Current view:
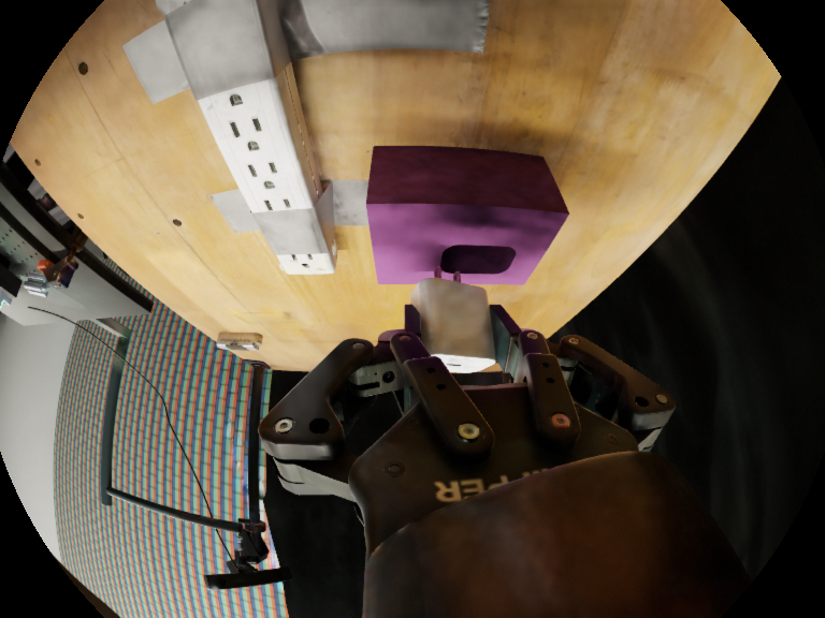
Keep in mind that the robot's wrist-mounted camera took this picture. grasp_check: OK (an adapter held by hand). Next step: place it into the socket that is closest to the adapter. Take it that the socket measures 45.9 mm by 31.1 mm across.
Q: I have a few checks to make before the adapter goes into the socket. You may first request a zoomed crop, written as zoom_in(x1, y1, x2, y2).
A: zoom_in(320, 160, 570, 410)
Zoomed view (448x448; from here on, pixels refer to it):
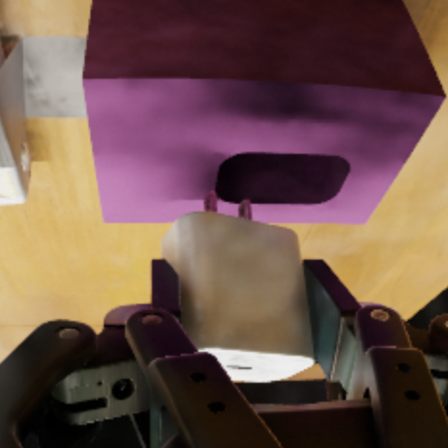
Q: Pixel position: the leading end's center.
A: (226, 197)
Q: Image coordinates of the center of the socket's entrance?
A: (282, 180)
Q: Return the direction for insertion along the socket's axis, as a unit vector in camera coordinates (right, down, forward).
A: [-0.02, -0.90, 0.43]
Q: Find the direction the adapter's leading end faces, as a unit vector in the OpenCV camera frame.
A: [-0.01, -0.89, 0.45]
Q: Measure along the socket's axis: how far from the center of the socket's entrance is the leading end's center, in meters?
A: 0.0082 m
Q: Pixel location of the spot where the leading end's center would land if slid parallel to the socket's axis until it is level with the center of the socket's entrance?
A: (225, 177)
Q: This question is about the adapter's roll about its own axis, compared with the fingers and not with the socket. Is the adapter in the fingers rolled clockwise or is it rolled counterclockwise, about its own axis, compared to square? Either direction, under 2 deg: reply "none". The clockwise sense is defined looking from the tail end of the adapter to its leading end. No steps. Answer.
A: Clockwise
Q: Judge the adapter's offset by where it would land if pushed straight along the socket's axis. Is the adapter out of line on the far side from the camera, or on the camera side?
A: On the camera side, 6.0 mm.
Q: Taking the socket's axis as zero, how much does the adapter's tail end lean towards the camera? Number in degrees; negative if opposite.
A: 1.4
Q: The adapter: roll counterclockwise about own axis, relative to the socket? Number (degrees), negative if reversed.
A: -20.2
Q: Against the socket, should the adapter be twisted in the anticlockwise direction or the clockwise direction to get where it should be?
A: anticlockwise
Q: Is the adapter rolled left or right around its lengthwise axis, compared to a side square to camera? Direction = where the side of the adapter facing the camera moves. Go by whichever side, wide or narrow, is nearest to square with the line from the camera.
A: Right
